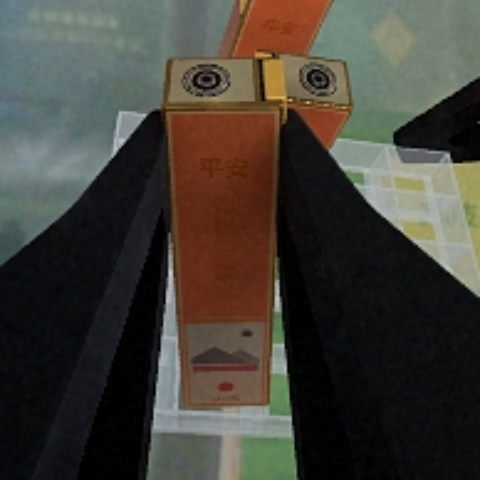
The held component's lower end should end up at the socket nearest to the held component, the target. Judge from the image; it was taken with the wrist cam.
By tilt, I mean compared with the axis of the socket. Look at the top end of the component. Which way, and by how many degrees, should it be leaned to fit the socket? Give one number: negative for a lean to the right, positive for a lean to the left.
-13°
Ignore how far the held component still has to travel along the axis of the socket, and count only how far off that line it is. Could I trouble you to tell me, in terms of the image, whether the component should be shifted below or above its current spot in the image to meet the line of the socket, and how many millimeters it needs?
Above, 2.1 mm
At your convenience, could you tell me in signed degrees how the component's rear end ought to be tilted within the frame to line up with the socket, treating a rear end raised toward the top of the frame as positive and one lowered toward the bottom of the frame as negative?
-12°
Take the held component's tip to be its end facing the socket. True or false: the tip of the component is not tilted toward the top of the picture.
True
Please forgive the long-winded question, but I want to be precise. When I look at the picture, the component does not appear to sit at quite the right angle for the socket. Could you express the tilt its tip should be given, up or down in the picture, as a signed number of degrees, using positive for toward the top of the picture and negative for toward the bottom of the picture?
+12°
